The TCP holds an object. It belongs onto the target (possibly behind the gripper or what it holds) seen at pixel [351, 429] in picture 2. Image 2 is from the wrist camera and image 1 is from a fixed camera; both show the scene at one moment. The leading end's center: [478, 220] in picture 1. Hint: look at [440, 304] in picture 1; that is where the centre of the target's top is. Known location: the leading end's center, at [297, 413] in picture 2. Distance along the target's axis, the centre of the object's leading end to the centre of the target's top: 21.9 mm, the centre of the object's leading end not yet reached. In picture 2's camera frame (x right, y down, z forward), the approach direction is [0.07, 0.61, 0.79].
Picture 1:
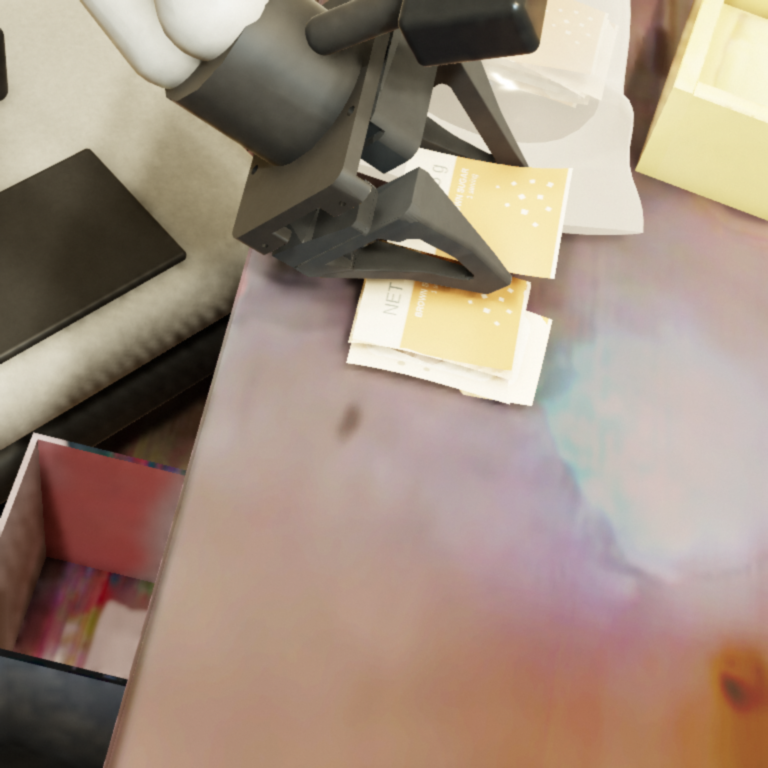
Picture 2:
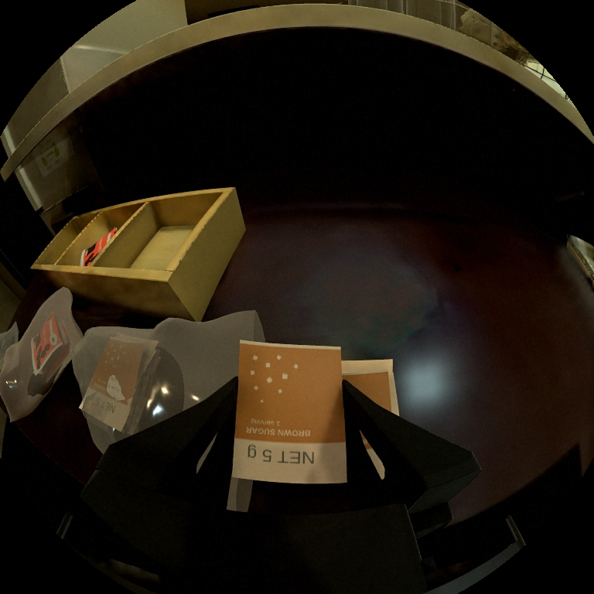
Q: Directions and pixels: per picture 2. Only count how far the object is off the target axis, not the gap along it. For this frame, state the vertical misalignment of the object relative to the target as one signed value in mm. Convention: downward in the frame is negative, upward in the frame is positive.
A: +7.3 mm

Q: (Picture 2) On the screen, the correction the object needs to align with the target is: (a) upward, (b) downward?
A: (b) downward

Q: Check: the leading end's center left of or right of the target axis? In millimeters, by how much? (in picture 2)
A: Left, 27.8 mm

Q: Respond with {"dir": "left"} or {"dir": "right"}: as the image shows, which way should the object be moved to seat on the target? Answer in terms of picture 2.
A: {"dir": "right"}

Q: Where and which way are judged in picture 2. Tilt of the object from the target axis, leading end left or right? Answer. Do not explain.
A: Left

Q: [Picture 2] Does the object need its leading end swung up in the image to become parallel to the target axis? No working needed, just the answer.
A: No
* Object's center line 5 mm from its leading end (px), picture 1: [480, 213]
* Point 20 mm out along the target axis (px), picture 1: [450, 274]
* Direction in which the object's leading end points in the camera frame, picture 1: [-0.08, 0.48, 0.87]
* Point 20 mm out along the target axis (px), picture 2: [358, 425]
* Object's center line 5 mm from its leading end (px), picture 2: [297, 412]
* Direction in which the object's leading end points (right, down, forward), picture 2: [-0.02, 0.56, 0.83]
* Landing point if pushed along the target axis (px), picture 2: [299, 419]
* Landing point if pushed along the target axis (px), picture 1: [467, 254]

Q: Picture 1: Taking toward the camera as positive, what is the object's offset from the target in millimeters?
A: -28.4 mm

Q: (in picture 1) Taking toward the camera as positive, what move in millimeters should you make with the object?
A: 28.4 mm

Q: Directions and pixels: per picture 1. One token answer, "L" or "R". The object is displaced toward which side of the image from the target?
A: R

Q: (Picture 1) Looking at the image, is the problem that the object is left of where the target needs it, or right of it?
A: It's right of it.

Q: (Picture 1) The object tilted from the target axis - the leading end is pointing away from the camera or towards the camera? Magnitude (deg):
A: Away, 5°

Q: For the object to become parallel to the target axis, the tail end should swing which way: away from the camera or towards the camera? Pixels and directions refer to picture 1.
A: Away
